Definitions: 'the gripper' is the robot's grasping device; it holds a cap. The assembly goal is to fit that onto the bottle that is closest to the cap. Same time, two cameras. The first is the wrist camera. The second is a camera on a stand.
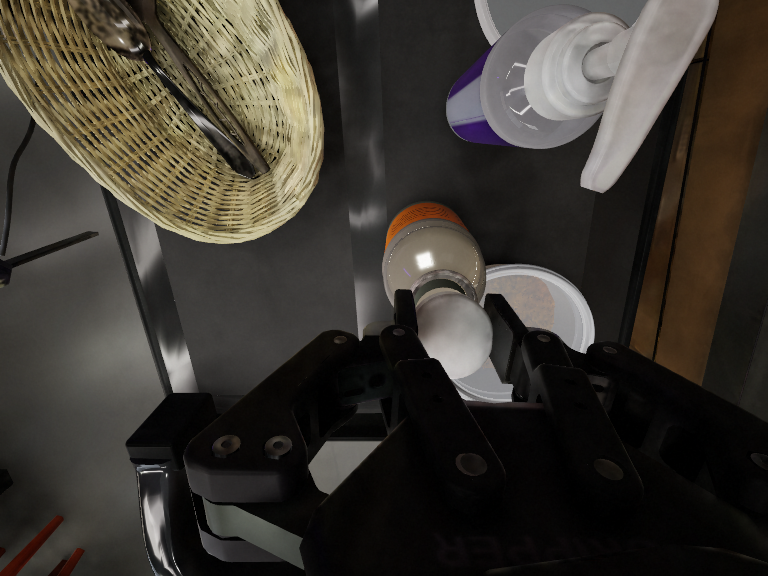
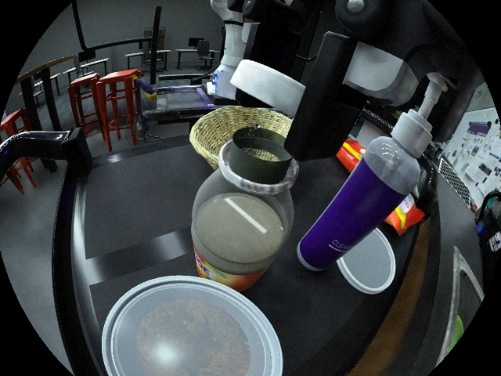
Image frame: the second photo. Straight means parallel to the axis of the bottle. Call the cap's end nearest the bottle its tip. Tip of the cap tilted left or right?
Left
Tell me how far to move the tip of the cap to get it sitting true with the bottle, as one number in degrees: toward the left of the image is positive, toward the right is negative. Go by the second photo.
-12°
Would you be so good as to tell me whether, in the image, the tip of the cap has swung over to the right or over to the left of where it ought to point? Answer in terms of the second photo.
It has swung 12° over to the left.
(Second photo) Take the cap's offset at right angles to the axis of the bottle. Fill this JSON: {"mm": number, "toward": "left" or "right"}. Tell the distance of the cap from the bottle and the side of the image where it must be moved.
{"mm": 0.7, "toward": "right"}
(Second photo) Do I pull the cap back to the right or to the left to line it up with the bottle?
right
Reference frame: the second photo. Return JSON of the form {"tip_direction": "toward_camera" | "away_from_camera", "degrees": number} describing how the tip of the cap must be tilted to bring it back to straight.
{"tip_direction": "away_from_camera", "degrees": 10}
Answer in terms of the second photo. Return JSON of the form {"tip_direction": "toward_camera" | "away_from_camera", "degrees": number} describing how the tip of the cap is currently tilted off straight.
{"tip_direction": "toward_camera", "degrees": 10}
